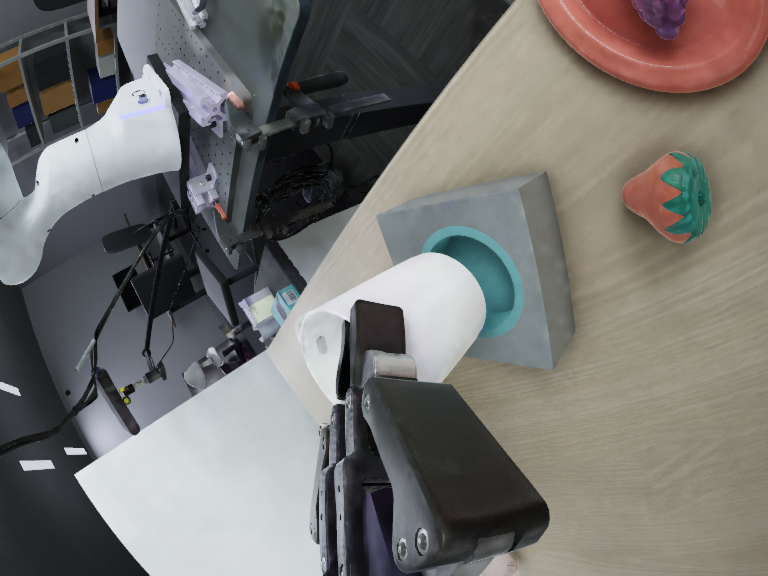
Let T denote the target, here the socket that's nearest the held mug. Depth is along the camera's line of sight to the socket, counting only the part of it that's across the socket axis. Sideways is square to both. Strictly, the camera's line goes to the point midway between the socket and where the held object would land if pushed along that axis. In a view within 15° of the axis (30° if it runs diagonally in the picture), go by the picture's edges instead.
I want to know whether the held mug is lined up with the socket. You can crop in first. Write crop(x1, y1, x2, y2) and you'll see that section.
crop(330, 170, 550, 390)
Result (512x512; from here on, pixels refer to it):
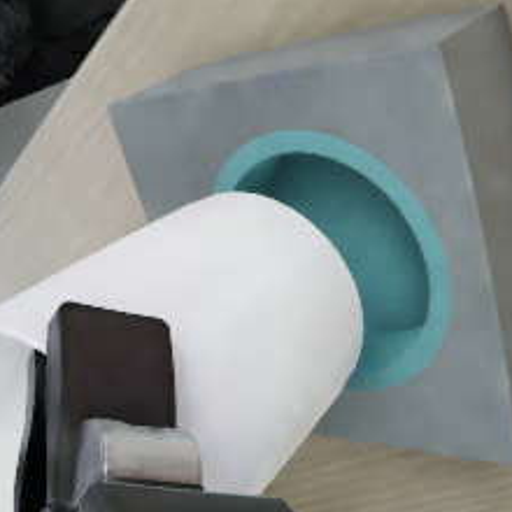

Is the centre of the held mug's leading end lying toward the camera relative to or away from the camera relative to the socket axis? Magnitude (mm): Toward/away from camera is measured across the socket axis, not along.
away, 8.0 mm

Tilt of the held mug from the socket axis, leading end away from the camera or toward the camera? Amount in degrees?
away, 5°

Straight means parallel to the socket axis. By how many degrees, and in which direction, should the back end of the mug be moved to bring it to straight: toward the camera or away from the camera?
5°, away from the camera
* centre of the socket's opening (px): [320, 268]
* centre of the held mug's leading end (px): [258, 303]
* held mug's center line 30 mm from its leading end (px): [195, 357]
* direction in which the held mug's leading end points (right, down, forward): [0.63, -0.43, 0.65]
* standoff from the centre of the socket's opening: 19.0 mm
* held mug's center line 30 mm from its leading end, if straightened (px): [189, 360]
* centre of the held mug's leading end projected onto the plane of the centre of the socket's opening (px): [296, 271]
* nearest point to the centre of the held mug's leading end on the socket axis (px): [283, 301]
